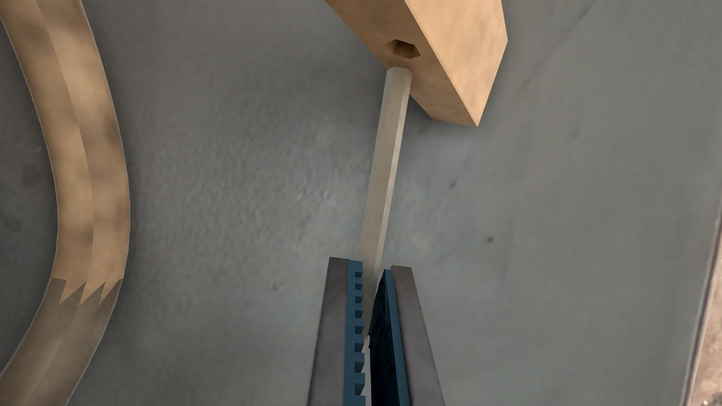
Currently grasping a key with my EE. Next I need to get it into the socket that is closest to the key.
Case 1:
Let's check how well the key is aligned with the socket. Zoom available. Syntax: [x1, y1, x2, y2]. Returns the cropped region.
[300, 0, 510, 210]
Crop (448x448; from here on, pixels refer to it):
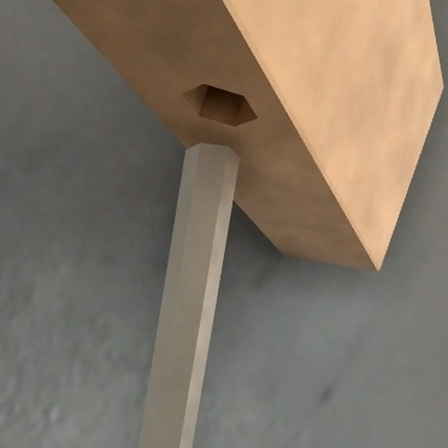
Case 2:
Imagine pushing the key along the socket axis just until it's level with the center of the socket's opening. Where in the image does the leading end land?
x=217, y=139
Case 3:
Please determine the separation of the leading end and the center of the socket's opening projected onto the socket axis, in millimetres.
1.9
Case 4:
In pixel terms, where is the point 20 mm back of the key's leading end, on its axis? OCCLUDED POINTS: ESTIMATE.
x=188, y=305
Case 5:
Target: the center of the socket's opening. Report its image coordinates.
x=219, y=106
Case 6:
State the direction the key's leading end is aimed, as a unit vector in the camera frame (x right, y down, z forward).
[0.15, -0.99, -0.08]
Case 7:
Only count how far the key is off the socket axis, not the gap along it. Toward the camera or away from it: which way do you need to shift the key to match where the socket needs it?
Toward
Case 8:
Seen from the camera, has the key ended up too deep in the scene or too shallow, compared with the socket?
Too deep
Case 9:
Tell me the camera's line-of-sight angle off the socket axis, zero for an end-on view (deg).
66
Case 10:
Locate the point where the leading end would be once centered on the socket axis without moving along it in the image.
x=214, y=122
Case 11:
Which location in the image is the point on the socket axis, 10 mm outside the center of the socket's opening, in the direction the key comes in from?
x=192, y=189
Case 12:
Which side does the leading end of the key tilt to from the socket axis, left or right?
left
